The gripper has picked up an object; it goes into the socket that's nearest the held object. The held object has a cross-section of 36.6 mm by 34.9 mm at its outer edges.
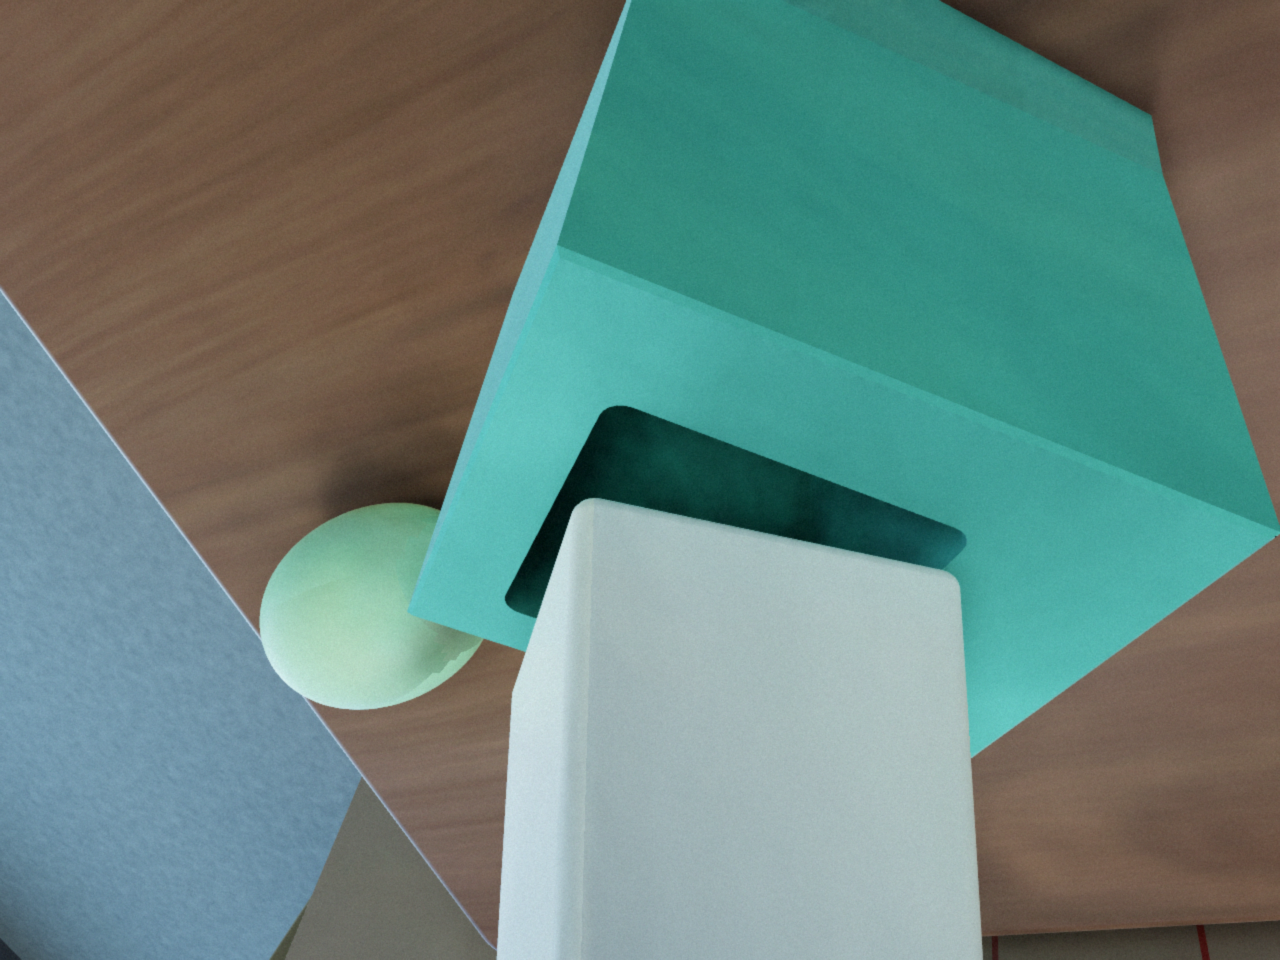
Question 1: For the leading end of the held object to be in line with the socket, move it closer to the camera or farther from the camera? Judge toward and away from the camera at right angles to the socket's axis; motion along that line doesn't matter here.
closer
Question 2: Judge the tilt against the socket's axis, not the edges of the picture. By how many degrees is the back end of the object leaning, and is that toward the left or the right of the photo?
5°, toward the right.
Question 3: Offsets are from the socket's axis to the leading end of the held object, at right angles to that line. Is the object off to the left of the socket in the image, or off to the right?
It's off to the right.
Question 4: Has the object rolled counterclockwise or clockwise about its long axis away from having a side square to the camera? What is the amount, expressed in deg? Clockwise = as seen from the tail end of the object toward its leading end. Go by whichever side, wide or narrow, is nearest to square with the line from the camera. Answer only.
clockwise, 17°
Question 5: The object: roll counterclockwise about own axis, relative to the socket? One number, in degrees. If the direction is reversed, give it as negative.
7
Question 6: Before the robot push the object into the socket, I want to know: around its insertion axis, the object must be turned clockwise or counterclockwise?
Clockwise
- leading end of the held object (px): (718, 634)
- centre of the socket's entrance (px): (718, 574)
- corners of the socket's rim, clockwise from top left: (608, 398), (977, 536), (801, 706), (499, 606)
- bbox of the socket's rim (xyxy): [499, 398, 977, 706]
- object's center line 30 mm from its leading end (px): (717, 935)
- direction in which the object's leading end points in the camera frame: [0.05, -0.73, 0.68]
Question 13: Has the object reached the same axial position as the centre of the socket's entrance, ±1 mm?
no
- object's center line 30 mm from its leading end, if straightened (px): (688, 933)
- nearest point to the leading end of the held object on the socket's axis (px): (713, 622)
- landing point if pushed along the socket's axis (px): (723, 586)
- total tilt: 5°
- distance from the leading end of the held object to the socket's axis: 2 mm
